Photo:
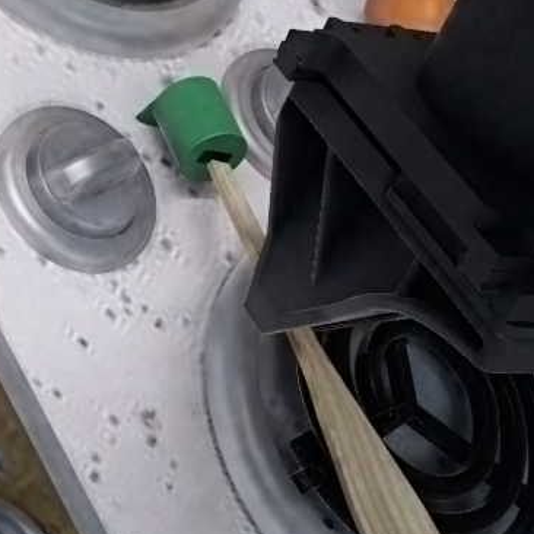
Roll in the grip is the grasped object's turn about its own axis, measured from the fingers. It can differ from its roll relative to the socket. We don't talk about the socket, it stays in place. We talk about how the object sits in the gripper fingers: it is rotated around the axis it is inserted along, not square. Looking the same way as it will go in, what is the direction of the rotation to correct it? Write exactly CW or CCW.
CCW
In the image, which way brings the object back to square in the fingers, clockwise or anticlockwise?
anticlockwise
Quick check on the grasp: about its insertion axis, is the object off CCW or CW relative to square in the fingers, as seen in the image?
CW
